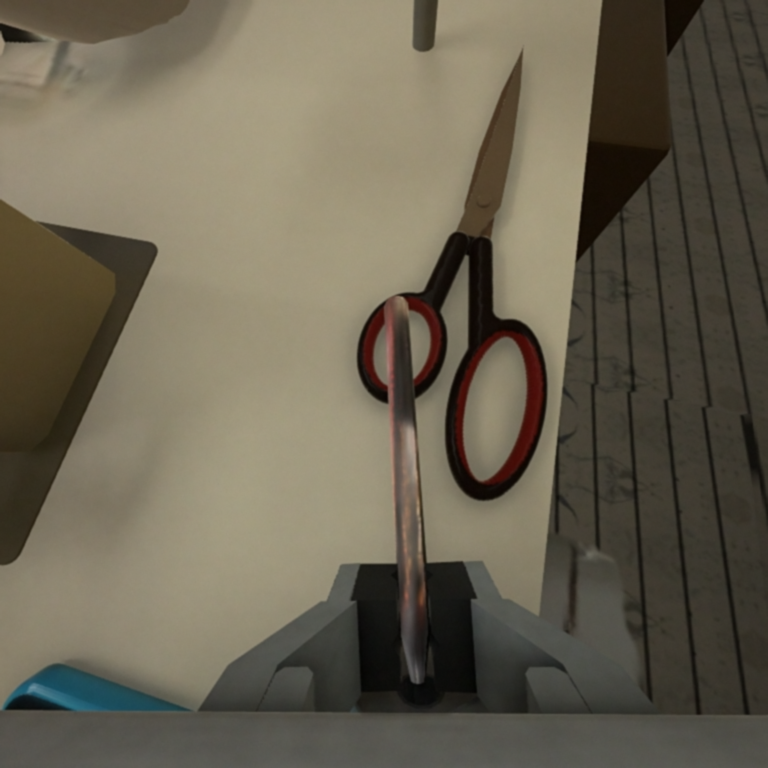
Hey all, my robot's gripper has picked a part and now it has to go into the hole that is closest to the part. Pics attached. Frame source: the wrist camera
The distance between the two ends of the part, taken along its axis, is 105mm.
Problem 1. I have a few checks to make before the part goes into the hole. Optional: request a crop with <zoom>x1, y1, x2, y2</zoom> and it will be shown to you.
<zoom>300, 540, 510, 750</zoom>
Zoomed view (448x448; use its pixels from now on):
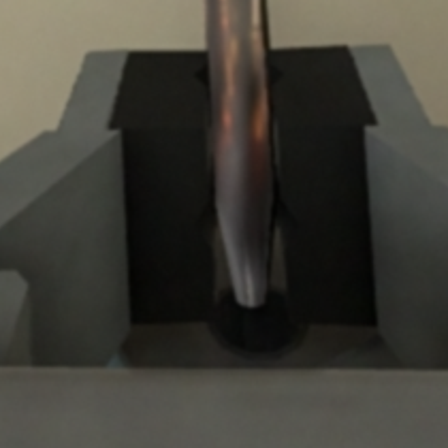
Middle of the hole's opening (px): (256, 317)
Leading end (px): (252, 297)
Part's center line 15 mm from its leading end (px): (241, 132)
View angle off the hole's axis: 58 degrees
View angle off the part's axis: 66 degrees
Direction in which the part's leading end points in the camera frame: [0.04, 0.93, -0.36]
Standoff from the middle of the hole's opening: 1.5 mm
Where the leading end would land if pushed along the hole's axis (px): (253, 315)
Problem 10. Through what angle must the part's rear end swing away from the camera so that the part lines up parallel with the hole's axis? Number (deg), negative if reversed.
-7
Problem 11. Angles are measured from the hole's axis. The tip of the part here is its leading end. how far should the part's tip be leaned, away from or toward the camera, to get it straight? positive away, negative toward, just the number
+7°
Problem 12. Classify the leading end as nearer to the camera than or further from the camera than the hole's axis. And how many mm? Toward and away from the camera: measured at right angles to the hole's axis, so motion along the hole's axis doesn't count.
Further, 0.4 mm
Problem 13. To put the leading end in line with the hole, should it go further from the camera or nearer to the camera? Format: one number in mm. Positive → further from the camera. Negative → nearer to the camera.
-0.4
